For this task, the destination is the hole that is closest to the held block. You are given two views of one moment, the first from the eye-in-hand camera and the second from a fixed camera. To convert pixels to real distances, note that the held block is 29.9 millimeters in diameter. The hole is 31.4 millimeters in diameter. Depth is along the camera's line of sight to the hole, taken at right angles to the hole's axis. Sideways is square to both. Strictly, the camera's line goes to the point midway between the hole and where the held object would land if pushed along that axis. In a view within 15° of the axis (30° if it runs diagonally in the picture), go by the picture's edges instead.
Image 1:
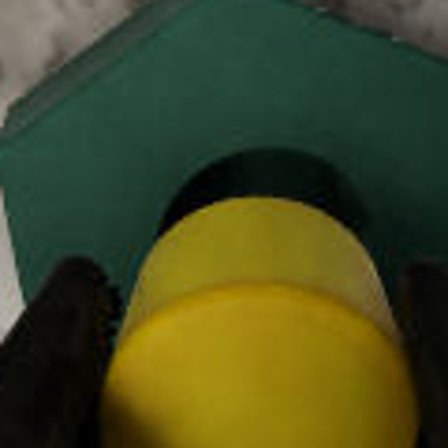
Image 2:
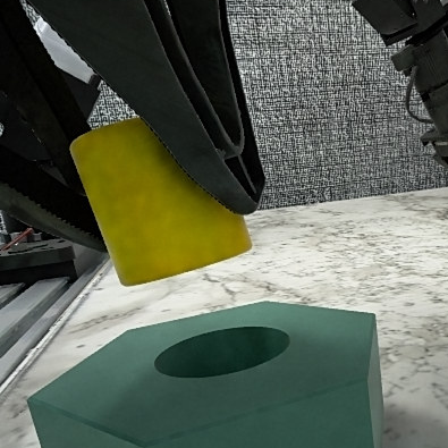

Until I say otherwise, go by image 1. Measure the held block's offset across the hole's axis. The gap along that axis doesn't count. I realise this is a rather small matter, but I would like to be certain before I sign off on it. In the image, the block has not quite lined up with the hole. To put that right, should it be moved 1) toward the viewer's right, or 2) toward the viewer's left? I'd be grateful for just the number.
1

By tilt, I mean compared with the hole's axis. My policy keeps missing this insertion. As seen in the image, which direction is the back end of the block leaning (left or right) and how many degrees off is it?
Left, 9 degrees

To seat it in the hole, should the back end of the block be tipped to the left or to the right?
right

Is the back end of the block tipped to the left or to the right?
left

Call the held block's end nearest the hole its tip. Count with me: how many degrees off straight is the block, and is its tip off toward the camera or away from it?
6 degrees, away from the camera.

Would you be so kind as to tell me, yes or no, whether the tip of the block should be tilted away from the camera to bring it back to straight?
No

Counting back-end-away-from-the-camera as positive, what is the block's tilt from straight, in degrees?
-6 degrees

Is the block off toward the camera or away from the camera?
toward the camera

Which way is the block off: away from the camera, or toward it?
toward
